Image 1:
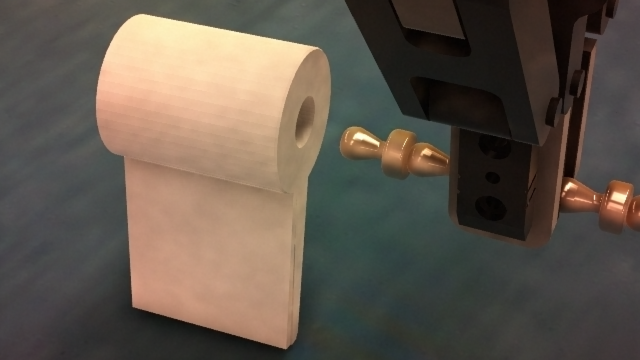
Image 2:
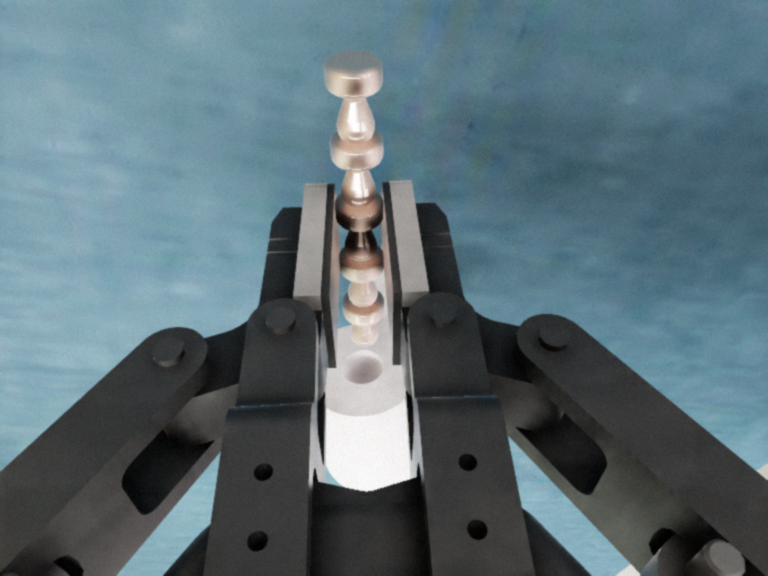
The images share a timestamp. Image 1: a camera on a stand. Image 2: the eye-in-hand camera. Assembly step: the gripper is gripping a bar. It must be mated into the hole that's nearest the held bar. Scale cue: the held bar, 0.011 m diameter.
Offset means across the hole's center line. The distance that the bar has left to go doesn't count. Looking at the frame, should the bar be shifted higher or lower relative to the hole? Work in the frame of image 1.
Higher

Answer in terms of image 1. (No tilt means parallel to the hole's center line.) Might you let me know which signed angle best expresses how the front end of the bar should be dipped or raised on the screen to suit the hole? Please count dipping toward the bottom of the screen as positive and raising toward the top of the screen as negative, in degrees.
+2°

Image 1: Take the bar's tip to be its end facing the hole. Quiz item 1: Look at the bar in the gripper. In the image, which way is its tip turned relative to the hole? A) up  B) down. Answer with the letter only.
A

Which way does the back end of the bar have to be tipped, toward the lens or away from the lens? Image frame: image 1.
Away from the lens
